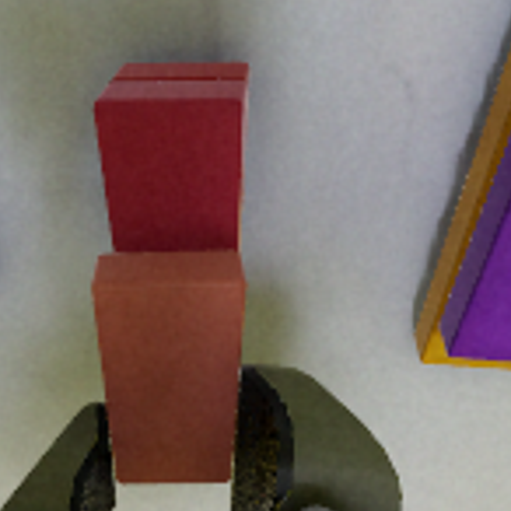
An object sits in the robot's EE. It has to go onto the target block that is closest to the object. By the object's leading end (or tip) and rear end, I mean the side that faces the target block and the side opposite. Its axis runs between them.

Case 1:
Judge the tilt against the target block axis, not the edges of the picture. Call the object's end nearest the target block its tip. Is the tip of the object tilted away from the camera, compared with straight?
Yes
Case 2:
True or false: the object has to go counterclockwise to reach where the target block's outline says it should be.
True.
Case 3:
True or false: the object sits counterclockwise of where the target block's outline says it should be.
False.
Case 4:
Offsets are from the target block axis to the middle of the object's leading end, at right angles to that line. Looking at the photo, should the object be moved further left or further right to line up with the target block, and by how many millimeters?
Further left, 6.9 mm
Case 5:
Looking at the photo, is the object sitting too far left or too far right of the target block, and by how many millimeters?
Too far right, 6.9 mm
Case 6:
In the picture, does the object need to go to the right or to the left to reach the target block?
It needs to go to the left.
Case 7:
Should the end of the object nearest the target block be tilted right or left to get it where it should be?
right
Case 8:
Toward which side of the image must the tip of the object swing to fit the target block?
Right
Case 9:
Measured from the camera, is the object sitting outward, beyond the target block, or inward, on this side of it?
Outward
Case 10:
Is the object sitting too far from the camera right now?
Yes
